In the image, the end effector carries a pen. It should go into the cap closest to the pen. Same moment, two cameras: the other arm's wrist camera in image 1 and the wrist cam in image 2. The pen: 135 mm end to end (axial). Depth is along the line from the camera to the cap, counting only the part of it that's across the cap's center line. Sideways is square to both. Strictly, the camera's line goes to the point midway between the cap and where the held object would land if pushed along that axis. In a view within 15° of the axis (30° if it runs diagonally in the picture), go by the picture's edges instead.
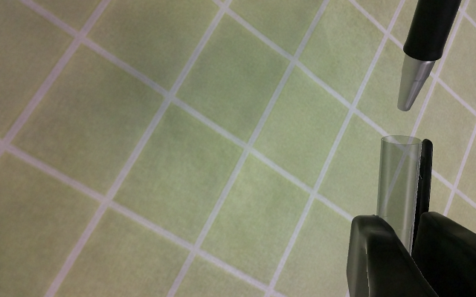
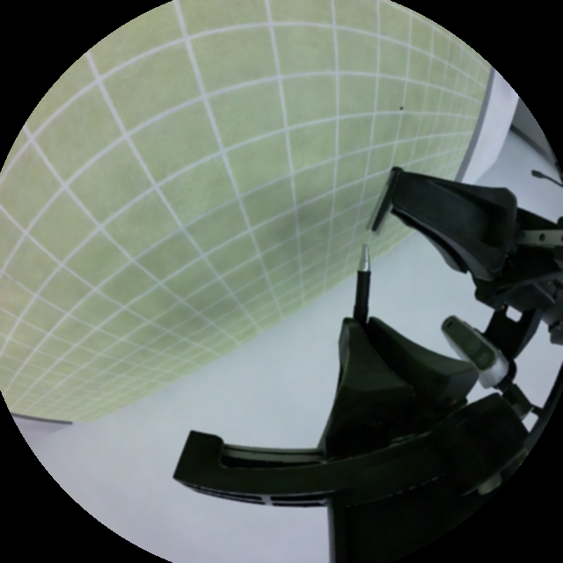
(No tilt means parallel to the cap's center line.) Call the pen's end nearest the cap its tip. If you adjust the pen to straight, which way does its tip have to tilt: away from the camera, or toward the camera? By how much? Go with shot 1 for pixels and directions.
Toward the camera, 22 degrees

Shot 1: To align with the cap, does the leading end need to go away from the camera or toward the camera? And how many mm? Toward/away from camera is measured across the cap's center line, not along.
toward, 0.4 mm

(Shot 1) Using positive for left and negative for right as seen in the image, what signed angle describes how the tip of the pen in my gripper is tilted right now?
11°

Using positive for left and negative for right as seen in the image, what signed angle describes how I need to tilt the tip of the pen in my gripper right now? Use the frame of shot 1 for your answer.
-11°
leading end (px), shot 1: x=403, y=108
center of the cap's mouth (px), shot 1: x=401, y=139
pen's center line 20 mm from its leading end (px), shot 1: x=428, y=33
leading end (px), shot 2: x=365, y=244
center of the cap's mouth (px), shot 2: x=371, y=232
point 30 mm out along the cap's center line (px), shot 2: x=348, y=277
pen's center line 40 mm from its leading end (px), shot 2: x=360, y=311
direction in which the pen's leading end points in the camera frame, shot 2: [0.02, -0.99, -0.14]
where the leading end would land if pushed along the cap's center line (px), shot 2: x=371, y=231
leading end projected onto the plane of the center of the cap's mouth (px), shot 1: x=400, y=139
